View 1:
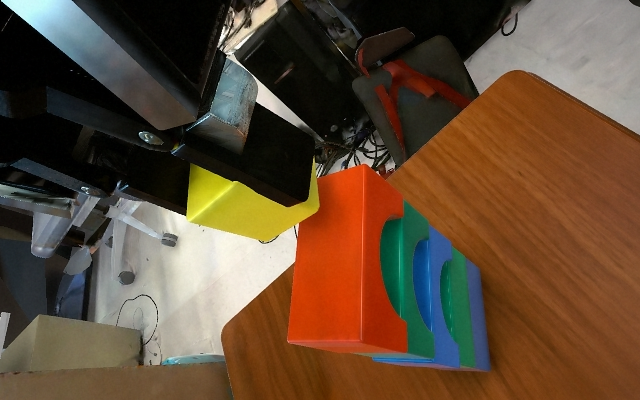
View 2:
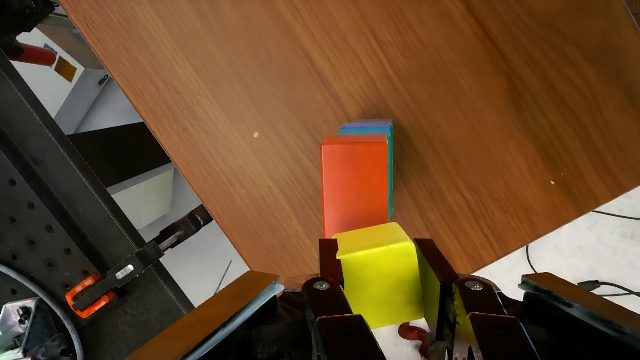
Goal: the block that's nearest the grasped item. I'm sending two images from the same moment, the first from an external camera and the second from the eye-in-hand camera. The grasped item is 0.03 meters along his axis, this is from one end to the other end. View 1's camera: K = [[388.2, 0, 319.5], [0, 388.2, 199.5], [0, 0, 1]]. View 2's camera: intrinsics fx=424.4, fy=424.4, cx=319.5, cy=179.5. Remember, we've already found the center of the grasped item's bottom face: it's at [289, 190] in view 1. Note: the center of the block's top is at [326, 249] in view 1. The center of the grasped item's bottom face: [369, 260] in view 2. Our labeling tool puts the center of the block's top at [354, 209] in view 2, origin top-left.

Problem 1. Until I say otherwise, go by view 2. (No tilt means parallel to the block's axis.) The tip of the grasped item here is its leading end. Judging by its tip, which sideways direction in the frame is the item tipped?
Left

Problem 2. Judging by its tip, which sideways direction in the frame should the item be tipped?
Right

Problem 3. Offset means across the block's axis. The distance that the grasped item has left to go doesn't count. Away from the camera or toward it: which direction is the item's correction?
Toward the camera.

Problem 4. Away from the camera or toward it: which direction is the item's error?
Away from the camera.

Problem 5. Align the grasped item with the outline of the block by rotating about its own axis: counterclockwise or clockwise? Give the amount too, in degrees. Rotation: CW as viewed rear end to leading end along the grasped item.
Clockwise, 9 degrees

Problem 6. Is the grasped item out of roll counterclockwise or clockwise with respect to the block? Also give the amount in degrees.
Counterclockwise, 9 degrees

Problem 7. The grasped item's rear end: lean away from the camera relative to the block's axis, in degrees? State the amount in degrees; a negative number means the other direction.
-6

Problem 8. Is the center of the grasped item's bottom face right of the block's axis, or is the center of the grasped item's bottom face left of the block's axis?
Right
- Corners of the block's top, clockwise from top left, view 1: [301, 181], [365, 161], [362, 343], [285, 343]
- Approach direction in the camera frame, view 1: [0.60, 0.38, 0.70]
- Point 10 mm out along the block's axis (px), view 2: [353, 216]
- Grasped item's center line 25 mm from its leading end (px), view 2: [379, 283]
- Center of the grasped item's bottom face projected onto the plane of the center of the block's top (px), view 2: [370, 247]
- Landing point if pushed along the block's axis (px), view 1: [314, 206]

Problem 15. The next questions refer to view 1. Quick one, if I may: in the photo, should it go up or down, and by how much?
Down, 11 mm

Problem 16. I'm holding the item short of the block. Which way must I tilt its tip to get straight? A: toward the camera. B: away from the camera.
B

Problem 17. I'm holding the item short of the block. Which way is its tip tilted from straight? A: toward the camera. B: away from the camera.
A
